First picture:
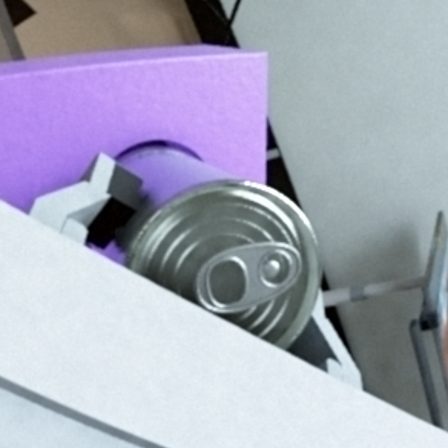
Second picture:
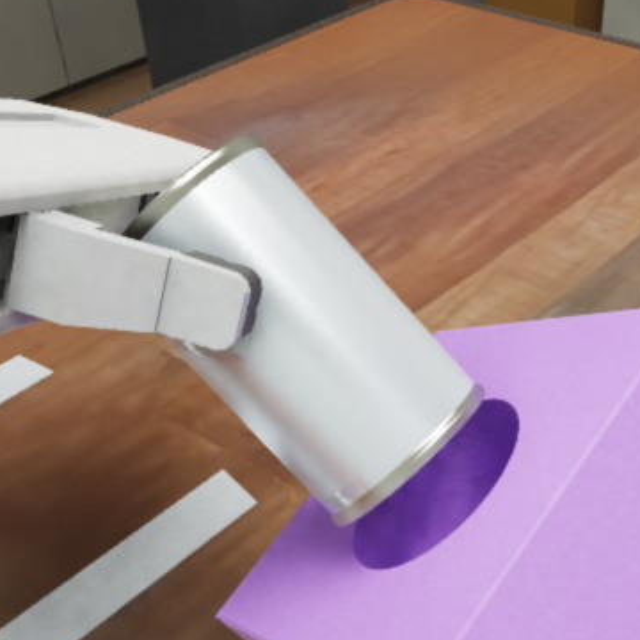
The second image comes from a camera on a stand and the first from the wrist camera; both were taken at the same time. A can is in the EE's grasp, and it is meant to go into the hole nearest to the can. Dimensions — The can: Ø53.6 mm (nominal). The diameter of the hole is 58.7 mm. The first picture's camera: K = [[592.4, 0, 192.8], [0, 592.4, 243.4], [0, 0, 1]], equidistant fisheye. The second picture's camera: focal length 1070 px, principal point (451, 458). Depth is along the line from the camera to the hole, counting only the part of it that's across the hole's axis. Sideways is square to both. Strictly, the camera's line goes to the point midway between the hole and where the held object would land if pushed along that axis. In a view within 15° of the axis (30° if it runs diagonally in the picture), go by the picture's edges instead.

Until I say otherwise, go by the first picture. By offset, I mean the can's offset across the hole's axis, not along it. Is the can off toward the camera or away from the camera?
toward the camera

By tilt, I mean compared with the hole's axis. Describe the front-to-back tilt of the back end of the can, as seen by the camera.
Leaning toward the camera

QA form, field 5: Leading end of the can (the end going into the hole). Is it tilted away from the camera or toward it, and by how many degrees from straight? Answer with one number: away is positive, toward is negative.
16°
